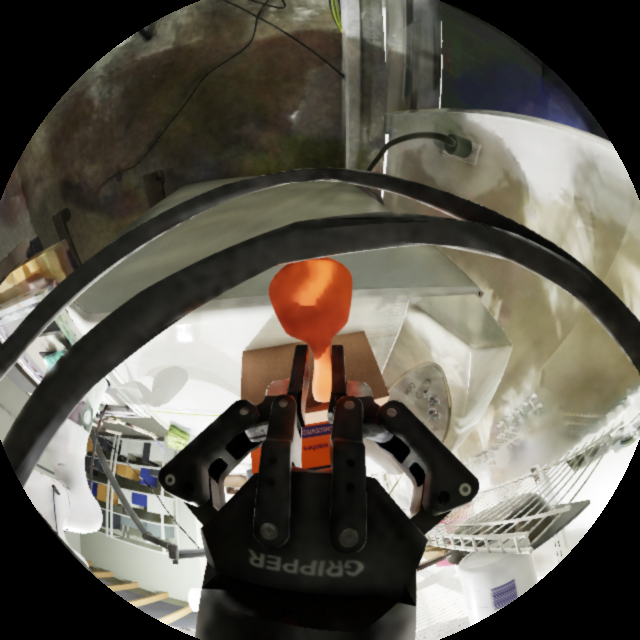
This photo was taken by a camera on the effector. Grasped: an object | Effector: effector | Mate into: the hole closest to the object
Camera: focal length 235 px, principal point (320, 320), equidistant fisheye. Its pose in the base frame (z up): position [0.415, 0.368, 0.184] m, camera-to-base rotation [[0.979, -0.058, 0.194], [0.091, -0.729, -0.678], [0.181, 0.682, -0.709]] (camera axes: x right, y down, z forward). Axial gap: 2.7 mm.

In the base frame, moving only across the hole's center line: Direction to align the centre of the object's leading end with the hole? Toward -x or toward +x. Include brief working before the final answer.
Move to the right ≈ -16.4 mm, along [0.99, 0.16, 0.03]
Move further from the camera ≈ 0.5 mm, along [0.03, 0.00, -1.00]
x: -16.4 × 0.99 + 0.5 × 0.03 = -16.2 mm
Final answer: -x

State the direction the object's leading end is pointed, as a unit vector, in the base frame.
[0.19, -0.97, -0.15]

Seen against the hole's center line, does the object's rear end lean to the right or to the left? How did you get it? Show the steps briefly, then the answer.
Leading end at (326, 398)
50 mm back along its center line: (323, 380)
If it were straight, that would be at (323, 371)
The difference has a component of 1.7 px to the left
At about 1.27 px/mm, that's 1.7 / 1.27 = 1.3 mm
Its rear end leans asin(1.3 / 50) = 1° that way, so its leading end points to the right
Final answer: Left

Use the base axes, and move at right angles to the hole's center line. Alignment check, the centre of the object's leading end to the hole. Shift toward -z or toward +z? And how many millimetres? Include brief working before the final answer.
Move to the right ≈ -16.4 mm, along [0.99, 0.16, 0.03]
Move further from the camera ≈ 0.5 mm, along [0.03, 0.00, -1.00]
z: -16.4 × 0.03 + 0.5 × -1.0 = -1.0 mm
Final answer: 1.0 mm -z

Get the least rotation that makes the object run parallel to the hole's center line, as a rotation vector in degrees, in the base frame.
[-9, -1, -2]

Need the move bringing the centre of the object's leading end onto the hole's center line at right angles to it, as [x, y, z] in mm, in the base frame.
[-16.1, -2.6, -1.0]

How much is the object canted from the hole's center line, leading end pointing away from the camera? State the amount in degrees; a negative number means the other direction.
+9

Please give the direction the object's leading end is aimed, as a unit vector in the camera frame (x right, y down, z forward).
[0.07, 0.59, 0.80]

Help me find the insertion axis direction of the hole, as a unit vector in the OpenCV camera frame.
[0.07, 0.71, 0.70]

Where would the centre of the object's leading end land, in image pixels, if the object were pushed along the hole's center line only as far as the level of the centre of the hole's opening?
(326, 400)
